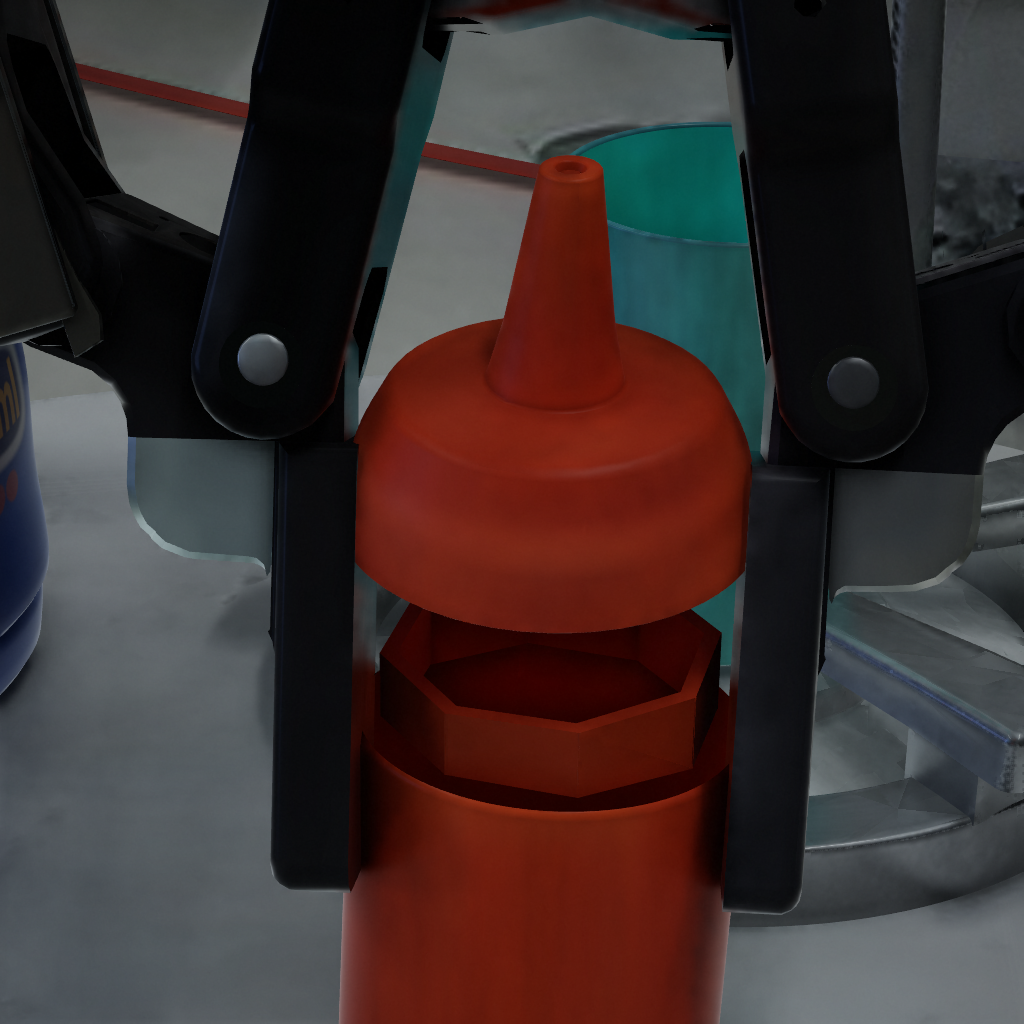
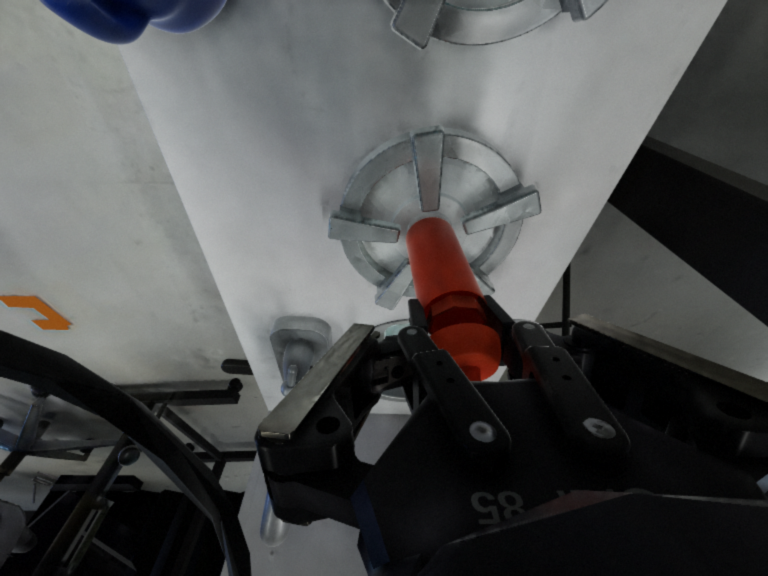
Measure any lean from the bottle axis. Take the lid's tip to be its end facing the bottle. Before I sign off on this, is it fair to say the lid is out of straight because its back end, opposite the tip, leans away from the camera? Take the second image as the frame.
Yes

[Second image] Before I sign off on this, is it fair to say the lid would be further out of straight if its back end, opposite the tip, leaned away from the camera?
Yes

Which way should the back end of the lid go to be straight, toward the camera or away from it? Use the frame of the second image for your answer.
Toward the camera, by 3.9°.
